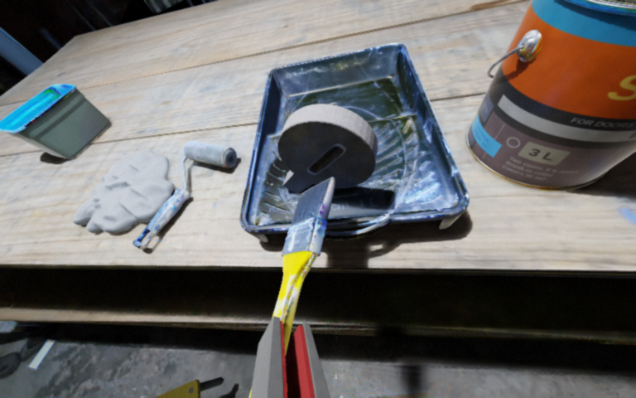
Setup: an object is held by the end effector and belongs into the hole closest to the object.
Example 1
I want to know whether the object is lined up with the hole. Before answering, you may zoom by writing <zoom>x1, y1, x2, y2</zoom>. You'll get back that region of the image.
<zoom>150, 100, 410, 360</zoom>
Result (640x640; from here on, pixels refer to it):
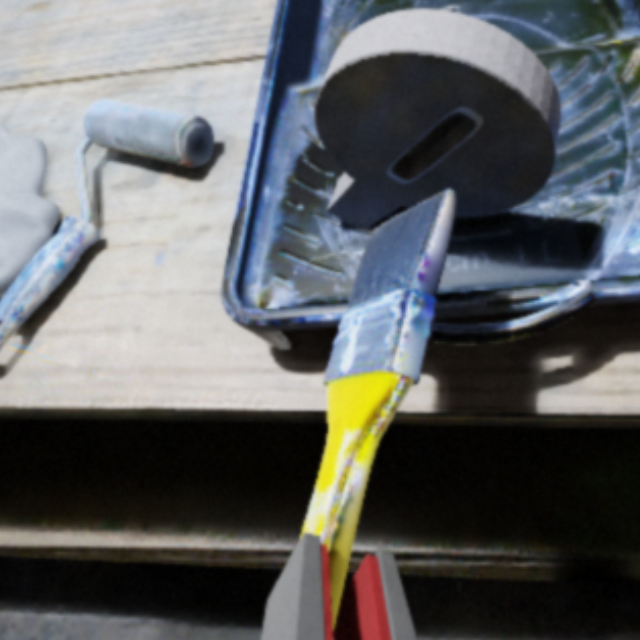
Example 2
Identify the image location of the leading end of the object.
x=411, y=212
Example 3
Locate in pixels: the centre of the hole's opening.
x=430, y=149
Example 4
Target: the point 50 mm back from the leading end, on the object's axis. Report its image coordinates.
x=380, y=333
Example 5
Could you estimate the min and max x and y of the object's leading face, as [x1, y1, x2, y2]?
[375, 188, 454, 231]
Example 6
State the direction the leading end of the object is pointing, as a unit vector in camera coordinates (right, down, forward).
[0.21, -0.85, 0.49]
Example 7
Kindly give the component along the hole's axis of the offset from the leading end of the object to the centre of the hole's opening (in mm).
24.1 mm
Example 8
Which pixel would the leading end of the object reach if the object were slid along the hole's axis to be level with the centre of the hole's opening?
x=426, y=162
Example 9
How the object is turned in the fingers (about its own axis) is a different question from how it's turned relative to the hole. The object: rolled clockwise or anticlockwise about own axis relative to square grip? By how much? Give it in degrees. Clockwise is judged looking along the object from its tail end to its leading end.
clockwise, 11°
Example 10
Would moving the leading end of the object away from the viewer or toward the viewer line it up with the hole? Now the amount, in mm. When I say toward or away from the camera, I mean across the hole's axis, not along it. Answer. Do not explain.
toward, 8.6 mm
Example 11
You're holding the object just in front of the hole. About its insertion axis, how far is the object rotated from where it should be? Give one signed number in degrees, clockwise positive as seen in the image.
+7°
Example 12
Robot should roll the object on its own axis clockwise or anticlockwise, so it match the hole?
anticlockwise
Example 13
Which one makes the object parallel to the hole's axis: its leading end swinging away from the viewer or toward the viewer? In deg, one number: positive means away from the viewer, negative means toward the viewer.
-1
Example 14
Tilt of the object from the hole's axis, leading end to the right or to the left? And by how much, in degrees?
left, 1°
